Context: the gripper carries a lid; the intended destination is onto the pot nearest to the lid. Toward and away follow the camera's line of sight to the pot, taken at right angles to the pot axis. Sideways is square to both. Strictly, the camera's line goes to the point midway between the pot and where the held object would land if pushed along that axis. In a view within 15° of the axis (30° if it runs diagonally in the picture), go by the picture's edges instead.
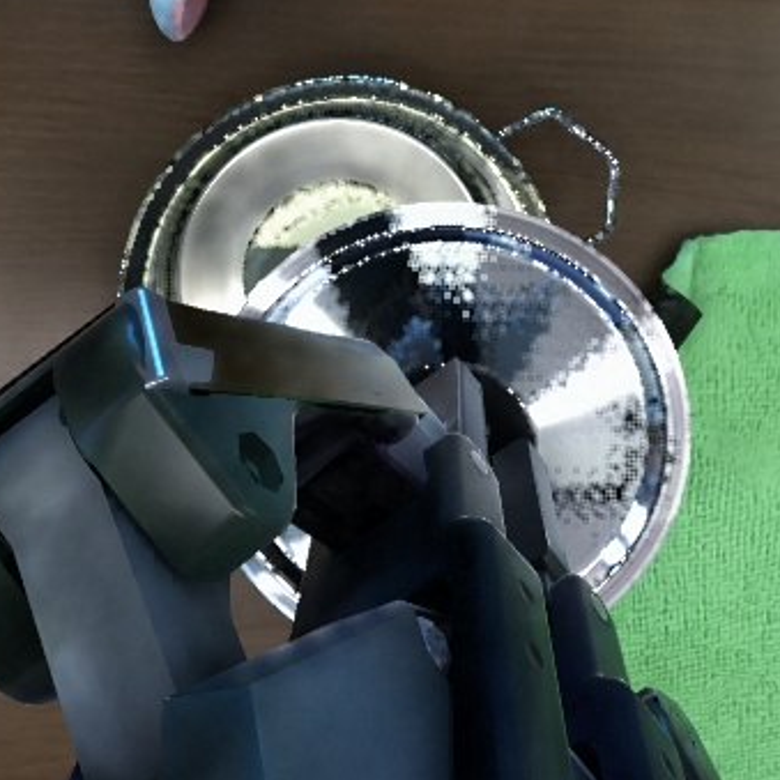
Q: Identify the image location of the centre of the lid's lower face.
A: [446, 438]
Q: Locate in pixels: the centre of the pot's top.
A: [350, 297]
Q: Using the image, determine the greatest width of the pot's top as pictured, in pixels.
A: 452 px
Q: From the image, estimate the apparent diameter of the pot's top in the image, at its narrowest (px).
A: 432 px
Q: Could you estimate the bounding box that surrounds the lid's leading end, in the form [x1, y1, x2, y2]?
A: [206, 203, 684, 658]
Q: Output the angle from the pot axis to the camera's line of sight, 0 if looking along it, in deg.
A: 14°
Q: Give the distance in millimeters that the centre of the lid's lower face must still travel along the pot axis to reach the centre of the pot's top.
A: Unclear when looking along the axis: roughly 20 to 41 mm. A side view would settle it.
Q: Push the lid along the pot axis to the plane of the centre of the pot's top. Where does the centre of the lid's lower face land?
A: [423, 398]
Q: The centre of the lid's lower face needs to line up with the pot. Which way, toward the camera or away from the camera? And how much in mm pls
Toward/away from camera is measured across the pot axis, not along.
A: toward, 29.1 mm
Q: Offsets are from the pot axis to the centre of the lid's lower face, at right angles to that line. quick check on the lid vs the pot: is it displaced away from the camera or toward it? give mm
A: away from the camera, 29.1 mm
